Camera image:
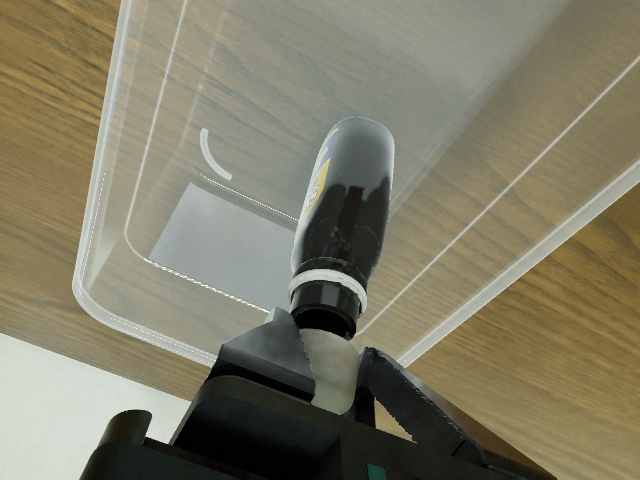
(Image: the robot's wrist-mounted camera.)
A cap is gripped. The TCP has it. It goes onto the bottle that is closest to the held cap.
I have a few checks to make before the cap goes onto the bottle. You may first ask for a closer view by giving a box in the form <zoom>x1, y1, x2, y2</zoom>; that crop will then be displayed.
<zoom>250, 230, 410, 390</zoom>
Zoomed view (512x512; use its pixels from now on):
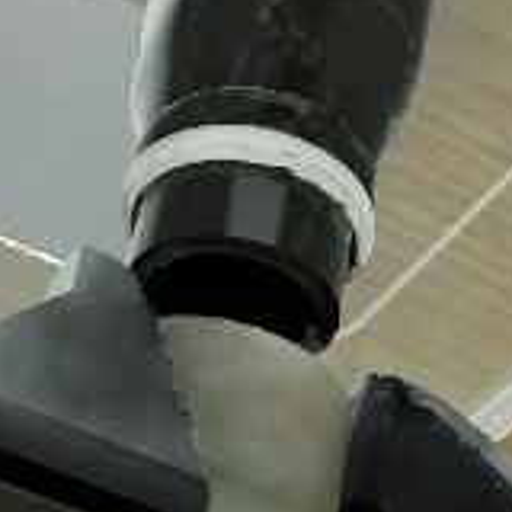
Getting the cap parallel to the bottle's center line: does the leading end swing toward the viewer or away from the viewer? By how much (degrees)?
0 deg
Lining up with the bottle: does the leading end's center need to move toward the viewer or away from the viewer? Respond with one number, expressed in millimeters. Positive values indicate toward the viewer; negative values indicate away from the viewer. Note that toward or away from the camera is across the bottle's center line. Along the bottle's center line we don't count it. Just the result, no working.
2.9
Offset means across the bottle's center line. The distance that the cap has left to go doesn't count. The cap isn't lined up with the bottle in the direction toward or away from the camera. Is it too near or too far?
Too far
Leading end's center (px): (214, 399)
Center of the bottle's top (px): (229, 310)
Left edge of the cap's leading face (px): (78, 371)
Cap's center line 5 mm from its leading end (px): (206, 439)
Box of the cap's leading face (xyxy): [78, 313, 352, 476]
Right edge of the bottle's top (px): (340, 331)
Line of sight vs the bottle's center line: 54 deg
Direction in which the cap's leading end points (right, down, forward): [0.16, -0.68, 0.72]
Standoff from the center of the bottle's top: 9.6 mm
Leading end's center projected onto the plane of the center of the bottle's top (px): (227, 326)
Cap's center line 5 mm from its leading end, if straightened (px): (206, 440)
